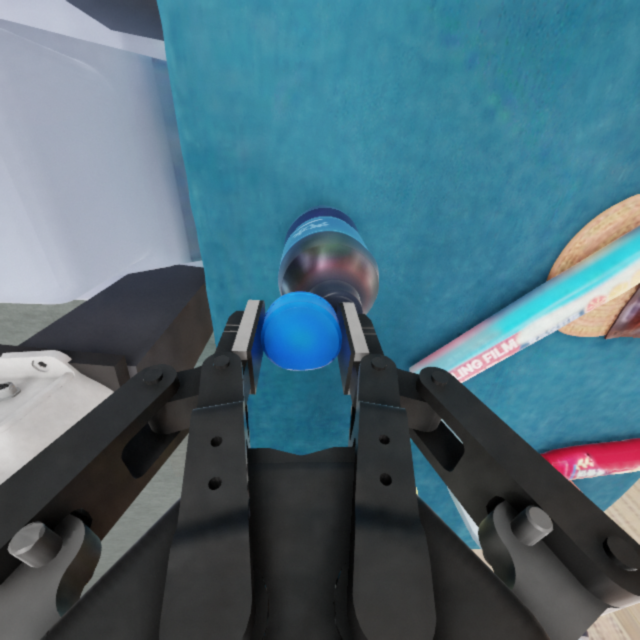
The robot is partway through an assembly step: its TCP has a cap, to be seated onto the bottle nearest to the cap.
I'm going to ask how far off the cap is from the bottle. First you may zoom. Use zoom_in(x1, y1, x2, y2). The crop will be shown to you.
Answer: zoom_in(200, 220, 410, 430)
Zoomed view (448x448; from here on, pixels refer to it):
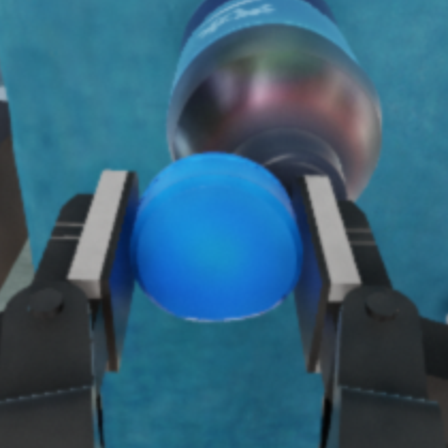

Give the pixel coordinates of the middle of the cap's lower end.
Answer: (216, 228)

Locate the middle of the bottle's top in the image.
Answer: (288, 209)

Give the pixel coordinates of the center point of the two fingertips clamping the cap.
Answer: (215, 224)

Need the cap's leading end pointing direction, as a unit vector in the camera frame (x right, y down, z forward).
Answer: [-0.06, -0.38, 0.92]

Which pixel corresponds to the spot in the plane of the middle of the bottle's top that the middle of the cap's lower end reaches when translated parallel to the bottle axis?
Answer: (216, 213)

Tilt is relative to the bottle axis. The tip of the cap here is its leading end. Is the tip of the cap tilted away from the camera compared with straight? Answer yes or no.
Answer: yes

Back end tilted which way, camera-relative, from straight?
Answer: Toward the camera.

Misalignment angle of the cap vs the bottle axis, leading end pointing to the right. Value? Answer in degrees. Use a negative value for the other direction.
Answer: -1.5

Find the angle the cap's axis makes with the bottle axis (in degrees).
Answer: 8.2
